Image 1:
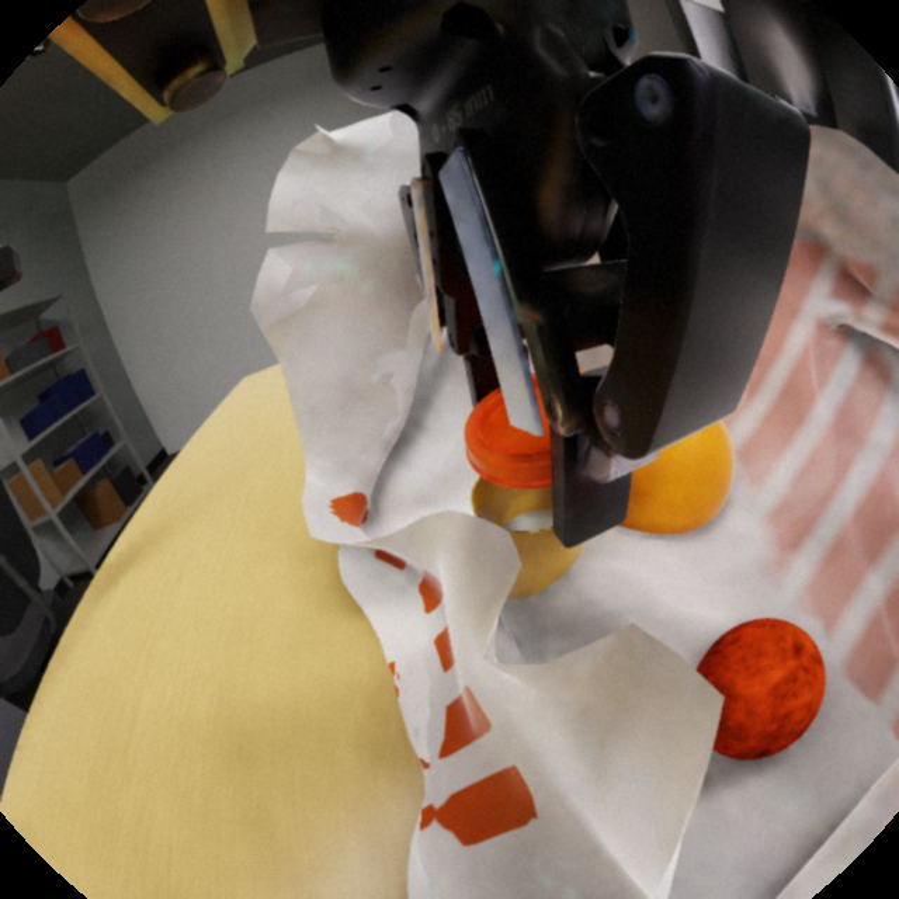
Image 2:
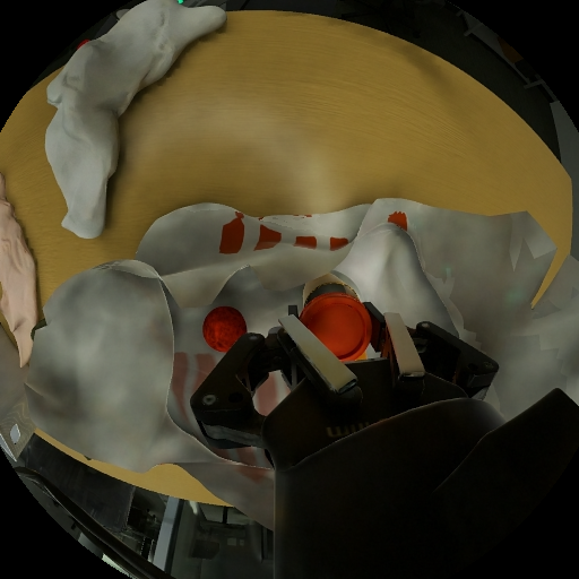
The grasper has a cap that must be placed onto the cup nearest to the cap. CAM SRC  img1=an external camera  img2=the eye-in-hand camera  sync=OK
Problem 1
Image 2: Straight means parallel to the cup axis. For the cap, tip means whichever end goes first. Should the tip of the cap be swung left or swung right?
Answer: It should be swung left.

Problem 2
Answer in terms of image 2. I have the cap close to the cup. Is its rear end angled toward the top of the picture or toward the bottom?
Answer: Top

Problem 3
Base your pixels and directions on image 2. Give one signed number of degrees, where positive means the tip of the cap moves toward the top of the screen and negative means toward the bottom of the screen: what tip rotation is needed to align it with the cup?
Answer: 7

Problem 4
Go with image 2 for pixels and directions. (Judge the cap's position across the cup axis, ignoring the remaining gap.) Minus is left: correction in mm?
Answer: 4.2 mm

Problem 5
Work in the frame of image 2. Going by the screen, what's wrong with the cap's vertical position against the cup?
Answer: It's low
